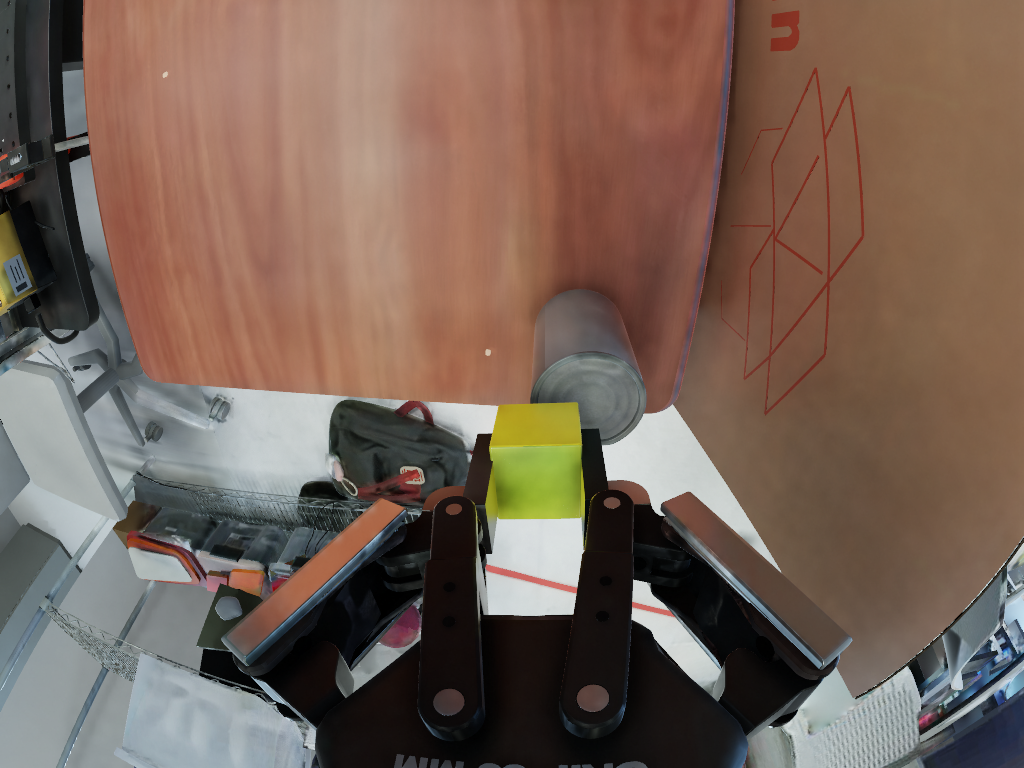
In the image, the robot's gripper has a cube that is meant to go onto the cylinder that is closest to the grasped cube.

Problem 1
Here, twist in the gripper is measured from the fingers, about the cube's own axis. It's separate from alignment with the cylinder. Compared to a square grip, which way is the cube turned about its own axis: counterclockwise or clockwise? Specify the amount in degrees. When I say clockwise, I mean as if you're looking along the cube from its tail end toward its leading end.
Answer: 0°

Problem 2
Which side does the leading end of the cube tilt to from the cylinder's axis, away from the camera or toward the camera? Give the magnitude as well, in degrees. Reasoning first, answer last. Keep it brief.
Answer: If it were straight, the cube would be seen about 38° from end-on
It's seen about 32° from end-on
Its tail end leans 38 - 32 = 6° toward the camera, so its leading end points away from the camera
Answer: away, 6°

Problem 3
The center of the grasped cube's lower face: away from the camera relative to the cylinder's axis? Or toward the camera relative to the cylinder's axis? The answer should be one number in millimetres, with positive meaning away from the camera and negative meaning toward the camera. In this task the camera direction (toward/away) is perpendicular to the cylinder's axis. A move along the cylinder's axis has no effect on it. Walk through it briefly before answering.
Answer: Leading end at (540, 438), cylinder at (588, 403)
Gap along the axis ≈ 5.2 mm
Pushed straight on, it lands at (540, 430)
Its miss has a component of 24.4 px away from the camera
Scale that way ≈ 2.17 px/mm
Offset = 24.4 / 2.17 = 11.2 mm
Answer: 11.2
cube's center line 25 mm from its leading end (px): (537, 478)
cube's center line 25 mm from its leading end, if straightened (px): (538, 484)
